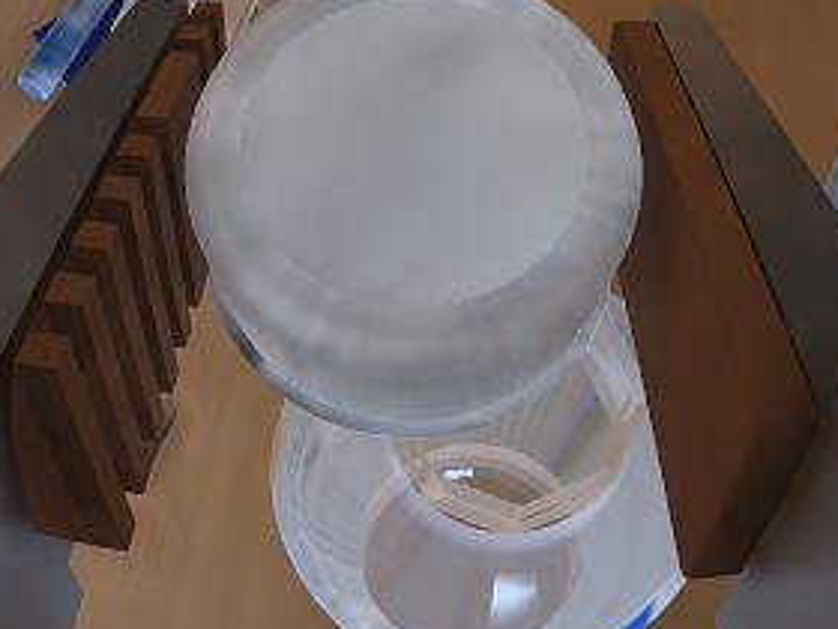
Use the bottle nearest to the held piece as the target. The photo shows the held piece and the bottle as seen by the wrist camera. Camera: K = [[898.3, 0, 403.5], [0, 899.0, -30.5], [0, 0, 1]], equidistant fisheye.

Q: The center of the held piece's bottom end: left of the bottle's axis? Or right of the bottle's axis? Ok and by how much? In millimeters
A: Left, 10 mm

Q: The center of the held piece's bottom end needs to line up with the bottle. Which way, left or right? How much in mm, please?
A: Right, 10 mm

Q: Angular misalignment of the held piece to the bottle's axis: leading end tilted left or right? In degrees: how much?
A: Left, 3 degrees

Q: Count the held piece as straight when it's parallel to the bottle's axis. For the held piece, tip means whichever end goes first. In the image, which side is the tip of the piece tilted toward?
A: Left

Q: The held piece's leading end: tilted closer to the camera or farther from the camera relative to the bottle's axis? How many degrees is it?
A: Farther, 4 degrees

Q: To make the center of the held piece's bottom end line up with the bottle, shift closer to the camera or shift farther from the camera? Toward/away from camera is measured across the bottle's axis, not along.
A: Closer

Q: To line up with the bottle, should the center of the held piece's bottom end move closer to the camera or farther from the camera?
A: Closer

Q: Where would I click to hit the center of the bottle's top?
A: (518, 393)

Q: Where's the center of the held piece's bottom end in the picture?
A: (410, 240)

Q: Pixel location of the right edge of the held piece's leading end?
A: (610, 254)

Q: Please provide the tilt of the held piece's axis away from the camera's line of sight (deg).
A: 21 degrees

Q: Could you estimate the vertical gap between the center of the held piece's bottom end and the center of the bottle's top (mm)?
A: 22 mm

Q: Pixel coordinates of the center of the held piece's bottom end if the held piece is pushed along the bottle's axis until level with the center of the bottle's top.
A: (417, 334)
